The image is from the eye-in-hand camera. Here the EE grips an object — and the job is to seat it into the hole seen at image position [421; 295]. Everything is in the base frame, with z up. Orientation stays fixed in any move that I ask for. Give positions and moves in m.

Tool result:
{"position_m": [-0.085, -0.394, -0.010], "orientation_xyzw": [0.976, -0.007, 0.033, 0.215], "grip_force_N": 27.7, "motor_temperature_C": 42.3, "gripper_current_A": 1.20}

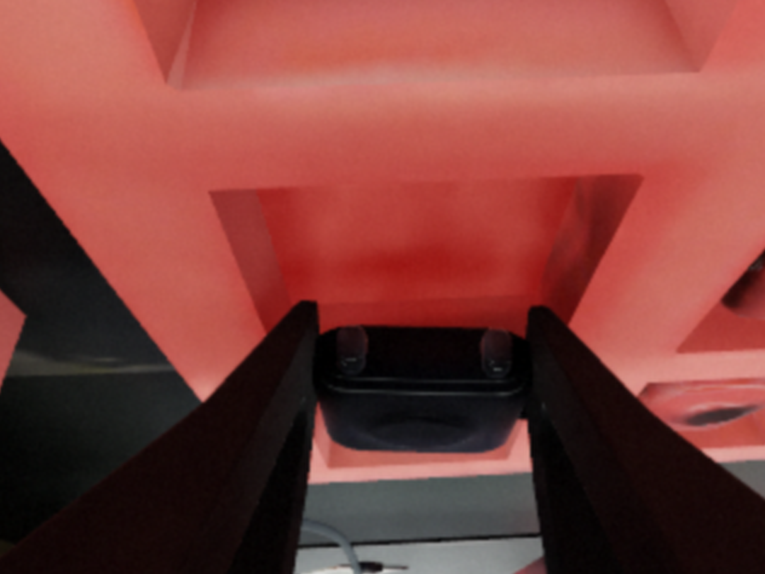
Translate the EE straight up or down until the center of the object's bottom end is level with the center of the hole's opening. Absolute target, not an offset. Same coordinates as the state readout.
[-0.085, -0.394, -0.011]
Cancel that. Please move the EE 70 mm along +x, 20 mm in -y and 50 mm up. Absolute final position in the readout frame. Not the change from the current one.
[-0.015, -0.414, 0.040]
